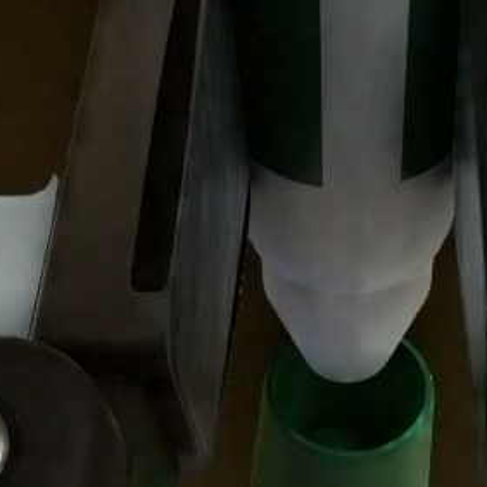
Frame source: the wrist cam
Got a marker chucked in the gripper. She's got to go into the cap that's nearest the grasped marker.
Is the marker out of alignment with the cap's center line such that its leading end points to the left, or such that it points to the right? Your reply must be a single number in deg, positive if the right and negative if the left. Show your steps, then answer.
Leading end at [347, 346]
30 mm back along its center line: [348, 89]
If it were straight, that would be at [371, 90]
The difference has a component of 23.0 px to the left
At about 13.53 px/mm, that's 23.0 / 13.53 = 1.7 mm
Its tail end leans asin(1.7 / 30) = 3° that way, so its leading end points to the right
So: 3
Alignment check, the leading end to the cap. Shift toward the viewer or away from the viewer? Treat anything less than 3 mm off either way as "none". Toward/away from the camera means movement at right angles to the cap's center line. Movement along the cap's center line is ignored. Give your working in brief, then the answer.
Leading end at [347, 346], cap at [349, 384]
Gap along the axis ≈ 5.4 mm
Pushed straight in, it lands at [343, 382]
Its miss has a component of 1.1 px away from the viewer
Scale that way ≈ 8.67 px/mm
Offset = 1.1 / 8.67 = 0.1 mm
So: none
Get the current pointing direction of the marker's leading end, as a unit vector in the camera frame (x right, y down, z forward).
[-0.04, 0.76, 0.65]
